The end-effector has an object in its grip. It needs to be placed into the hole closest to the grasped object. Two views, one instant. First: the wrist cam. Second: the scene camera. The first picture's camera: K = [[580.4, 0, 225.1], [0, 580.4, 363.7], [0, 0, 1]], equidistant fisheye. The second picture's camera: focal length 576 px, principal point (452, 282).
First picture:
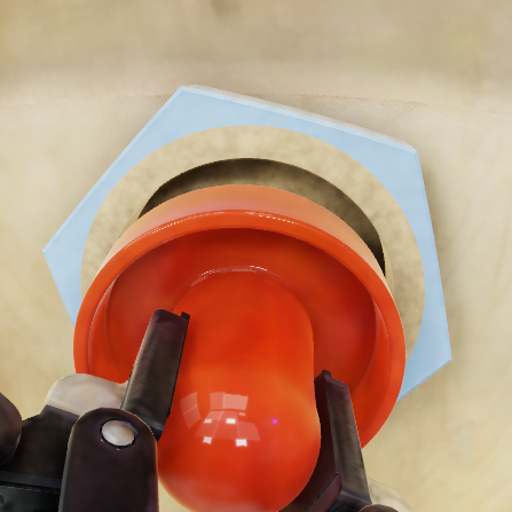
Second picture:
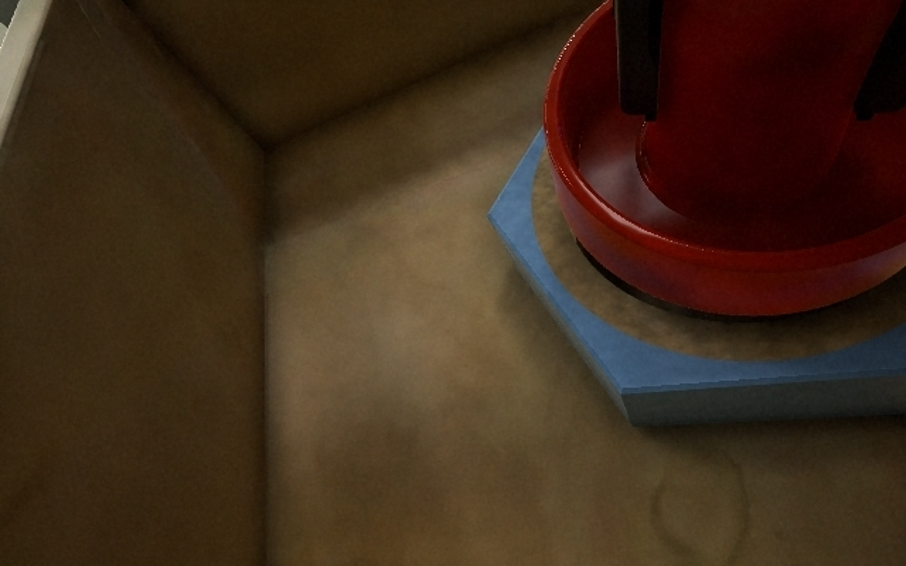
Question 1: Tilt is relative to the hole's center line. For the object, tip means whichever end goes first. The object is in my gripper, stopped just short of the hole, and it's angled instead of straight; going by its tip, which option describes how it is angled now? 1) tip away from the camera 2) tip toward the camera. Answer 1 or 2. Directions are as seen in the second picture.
1
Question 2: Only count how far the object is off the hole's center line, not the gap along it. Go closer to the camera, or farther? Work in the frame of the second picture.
Farther.
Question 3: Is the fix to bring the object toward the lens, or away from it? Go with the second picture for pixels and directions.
Away from the lens, 3.3 mm.
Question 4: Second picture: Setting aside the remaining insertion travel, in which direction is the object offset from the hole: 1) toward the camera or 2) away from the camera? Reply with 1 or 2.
1
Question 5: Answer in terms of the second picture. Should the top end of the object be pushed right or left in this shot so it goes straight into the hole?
Left.
